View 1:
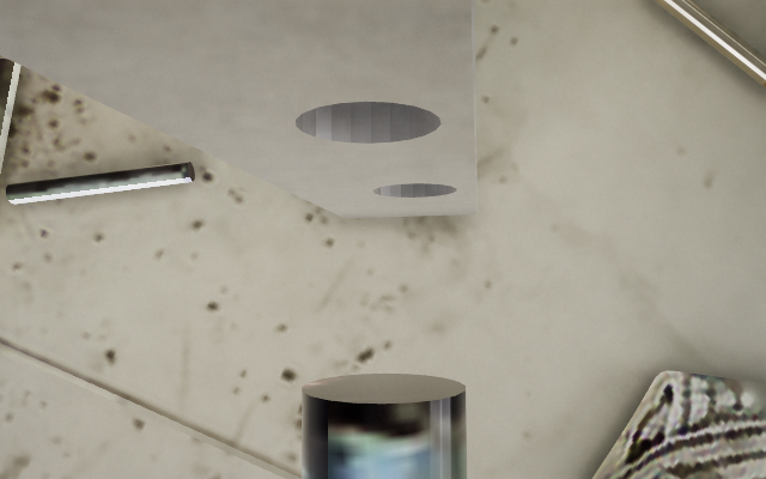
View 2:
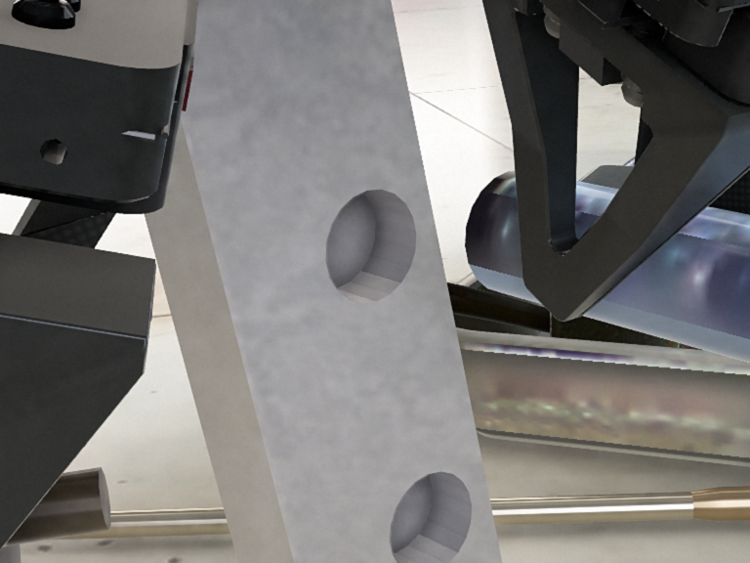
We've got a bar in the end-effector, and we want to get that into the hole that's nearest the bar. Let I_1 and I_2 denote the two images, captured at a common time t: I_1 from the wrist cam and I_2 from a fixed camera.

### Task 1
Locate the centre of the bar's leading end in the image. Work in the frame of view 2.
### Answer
(511, 231)
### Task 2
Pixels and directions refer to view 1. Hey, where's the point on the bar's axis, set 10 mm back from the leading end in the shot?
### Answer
(384, 449)
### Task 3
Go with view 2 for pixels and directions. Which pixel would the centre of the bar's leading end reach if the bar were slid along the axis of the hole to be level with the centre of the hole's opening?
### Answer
(376, 198)
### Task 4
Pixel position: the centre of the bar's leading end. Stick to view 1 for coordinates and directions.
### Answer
(383, 386)
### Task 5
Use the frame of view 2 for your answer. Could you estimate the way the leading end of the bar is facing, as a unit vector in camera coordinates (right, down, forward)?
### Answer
[-0.62, -0.18, 0.77]
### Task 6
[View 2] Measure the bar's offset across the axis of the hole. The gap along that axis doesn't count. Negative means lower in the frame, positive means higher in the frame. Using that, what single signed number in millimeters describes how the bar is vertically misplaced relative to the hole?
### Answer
+11.3 mm
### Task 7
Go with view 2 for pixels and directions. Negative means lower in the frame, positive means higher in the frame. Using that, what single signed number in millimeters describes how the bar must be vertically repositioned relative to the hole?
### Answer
-11.3 mm
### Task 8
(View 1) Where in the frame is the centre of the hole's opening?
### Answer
(368, 125)
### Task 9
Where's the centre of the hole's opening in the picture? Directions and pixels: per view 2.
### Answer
(371, 246)
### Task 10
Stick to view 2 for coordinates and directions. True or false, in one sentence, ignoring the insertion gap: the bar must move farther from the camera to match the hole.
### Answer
True, it must move farther from the camera.
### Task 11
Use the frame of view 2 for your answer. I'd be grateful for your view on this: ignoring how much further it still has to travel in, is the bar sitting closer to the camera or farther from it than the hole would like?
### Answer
closer
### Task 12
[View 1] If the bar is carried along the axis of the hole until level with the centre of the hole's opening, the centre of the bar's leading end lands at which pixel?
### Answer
(381, 106)
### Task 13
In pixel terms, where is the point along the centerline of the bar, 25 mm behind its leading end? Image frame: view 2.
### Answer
(594, 251)
